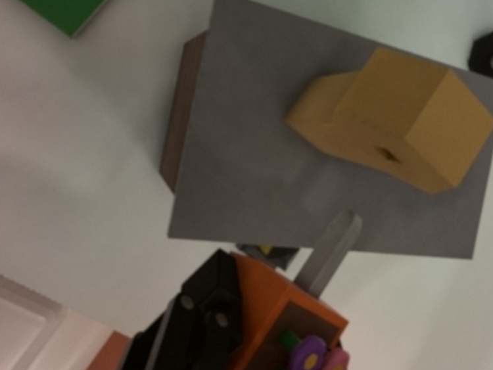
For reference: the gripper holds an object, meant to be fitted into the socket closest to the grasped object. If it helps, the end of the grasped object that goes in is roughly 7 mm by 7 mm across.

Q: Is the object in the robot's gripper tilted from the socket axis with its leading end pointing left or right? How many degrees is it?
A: 0°
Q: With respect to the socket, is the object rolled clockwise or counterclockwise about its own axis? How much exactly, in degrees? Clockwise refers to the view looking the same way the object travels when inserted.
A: 19° clockwise
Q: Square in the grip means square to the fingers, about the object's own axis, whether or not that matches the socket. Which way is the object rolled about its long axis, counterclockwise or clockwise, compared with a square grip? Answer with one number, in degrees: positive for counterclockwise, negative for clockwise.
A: -20
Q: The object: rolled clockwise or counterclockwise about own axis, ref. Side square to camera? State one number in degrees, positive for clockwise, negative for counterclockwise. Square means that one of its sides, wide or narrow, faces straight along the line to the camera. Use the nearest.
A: -36
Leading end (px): [354, 213]
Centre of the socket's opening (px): [386, 154]
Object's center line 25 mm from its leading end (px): [310, 282]
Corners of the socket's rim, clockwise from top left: [370, 145], [386, 148], [402, 163], [386, 159]
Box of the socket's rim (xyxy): [370, 145, 402, 163]
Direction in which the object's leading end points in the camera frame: [0.57, -0.79, 0.22]
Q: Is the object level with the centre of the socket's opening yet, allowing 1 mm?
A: No
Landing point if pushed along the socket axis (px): [391, 157]
